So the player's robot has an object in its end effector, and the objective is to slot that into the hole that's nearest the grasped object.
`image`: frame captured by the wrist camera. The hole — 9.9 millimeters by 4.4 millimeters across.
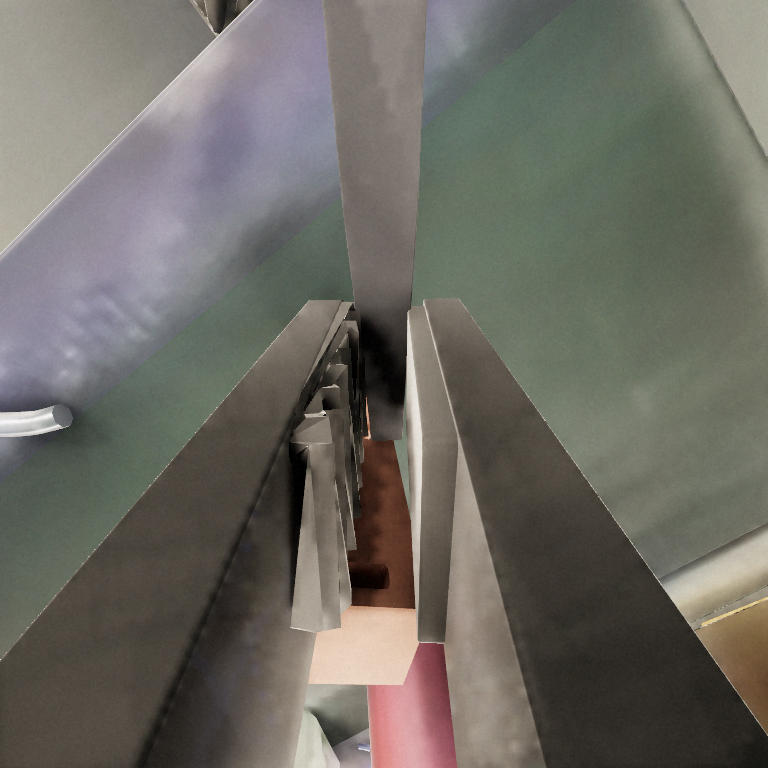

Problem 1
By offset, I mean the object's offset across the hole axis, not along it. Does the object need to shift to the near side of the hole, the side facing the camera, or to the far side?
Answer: far

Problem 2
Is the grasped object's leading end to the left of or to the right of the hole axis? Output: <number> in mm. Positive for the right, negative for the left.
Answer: 9

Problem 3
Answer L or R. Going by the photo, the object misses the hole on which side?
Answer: R

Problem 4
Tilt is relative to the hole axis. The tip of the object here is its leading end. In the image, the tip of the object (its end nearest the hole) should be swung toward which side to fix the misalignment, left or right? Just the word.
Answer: left

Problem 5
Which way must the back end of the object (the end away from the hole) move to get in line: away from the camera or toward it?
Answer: Away from the camera

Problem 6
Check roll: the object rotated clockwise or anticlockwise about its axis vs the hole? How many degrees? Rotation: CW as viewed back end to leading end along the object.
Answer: 4 degrees clockwise

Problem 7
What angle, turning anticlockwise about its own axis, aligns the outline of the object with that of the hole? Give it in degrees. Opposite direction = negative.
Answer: 4

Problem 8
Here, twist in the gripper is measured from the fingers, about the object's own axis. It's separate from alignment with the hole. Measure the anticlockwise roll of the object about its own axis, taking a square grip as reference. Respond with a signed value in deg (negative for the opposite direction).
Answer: 1
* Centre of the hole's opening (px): [349, 431]
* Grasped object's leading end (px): [386, 436]
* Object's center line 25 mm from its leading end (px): [384, 346]
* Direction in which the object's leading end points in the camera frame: [0.02, 0.77, 0.64]
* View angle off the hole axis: 58 degrees
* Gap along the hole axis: 2 mm
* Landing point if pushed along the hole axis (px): [385, 442]
